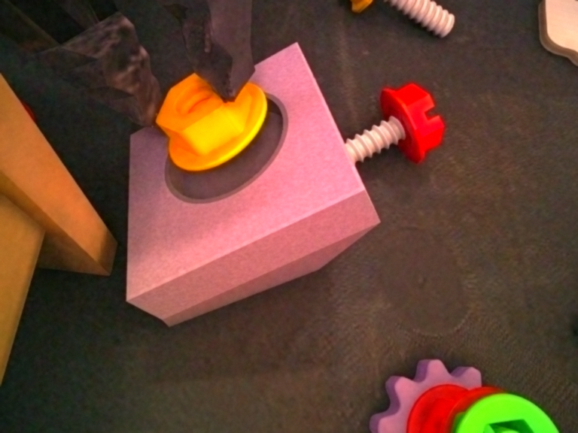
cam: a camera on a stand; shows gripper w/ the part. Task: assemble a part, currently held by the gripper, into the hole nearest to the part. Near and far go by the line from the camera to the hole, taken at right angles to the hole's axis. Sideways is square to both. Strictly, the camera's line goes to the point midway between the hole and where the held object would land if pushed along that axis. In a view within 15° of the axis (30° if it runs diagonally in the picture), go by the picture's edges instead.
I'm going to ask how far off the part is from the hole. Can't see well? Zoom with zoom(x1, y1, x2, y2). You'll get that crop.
zoom(150, 40, 340, 230)
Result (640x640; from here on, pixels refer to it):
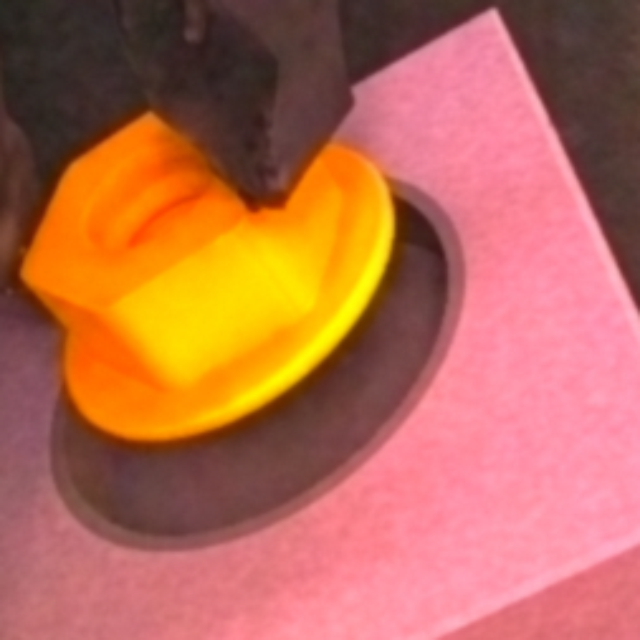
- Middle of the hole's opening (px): [247, 349]
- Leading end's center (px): [230, 293]
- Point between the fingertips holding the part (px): [151, 253]
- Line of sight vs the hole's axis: 54 degrees
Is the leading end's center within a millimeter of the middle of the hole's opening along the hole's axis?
No
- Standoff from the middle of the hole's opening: 3.2 mm
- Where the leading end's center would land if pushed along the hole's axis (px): [249, 317]
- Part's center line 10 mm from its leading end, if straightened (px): [168, 215]
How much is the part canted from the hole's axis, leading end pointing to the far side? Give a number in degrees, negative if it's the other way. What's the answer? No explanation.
-2
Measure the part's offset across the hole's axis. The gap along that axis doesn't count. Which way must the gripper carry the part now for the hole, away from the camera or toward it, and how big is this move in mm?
Toward the camera, 3.7 mm.
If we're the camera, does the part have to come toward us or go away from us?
toward us
